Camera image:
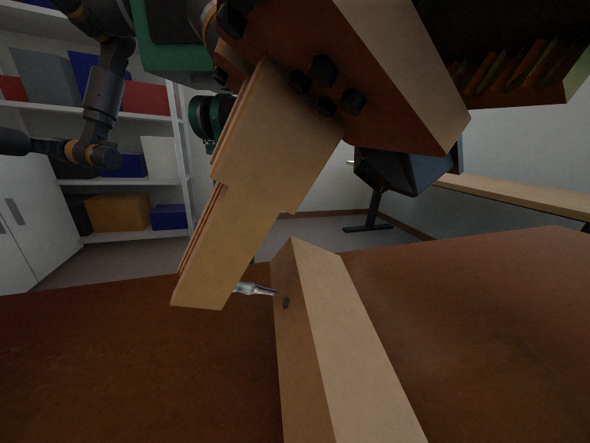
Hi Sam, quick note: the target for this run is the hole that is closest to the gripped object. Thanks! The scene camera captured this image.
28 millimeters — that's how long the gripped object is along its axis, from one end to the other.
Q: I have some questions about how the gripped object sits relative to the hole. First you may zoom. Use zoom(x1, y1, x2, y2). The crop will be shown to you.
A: zoom(230, 250, 330, 350)
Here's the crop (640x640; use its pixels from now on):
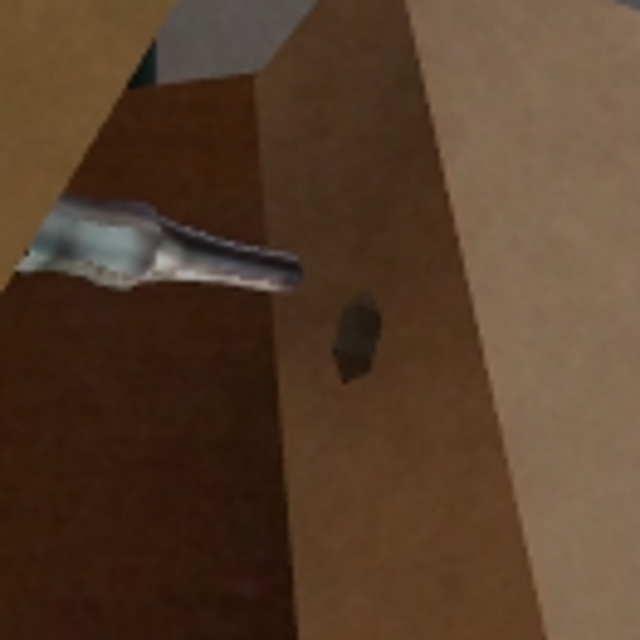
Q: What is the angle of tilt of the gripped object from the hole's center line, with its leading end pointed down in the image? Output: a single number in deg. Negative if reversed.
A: -3
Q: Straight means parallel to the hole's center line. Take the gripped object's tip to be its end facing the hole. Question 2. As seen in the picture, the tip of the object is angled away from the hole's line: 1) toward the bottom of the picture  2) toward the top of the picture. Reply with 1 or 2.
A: 2
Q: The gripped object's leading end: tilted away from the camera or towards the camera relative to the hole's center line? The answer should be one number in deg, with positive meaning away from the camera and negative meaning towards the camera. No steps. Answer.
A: 3
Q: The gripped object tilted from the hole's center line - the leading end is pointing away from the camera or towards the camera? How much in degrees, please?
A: away, 3°
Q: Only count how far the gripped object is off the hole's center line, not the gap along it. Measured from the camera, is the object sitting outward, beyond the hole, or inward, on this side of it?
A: Inward
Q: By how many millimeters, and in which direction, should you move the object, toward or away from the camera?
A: 1.5 mm away from the camera
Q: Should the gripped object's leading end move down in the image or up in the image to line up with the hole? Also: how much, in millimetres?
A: down, 2.5 mm
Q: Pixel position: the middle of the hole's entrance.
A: x=356, y=336
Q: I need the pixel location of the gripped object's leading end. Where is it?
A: x=295, y=275
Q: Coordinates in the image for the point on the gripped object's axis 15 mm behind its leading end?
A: x=58, y=231
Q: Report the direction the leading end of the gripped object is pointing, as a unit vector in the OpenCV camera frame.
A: [0.80, 0.34, 0.50]
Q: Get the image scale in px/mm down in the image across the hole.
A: 17.6
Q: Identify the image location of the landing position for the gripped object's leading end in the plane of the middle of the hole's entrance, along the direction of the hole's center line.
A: x=378, y=295
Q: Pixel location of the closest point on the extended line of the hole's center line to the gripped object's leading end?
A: x=273, y=317
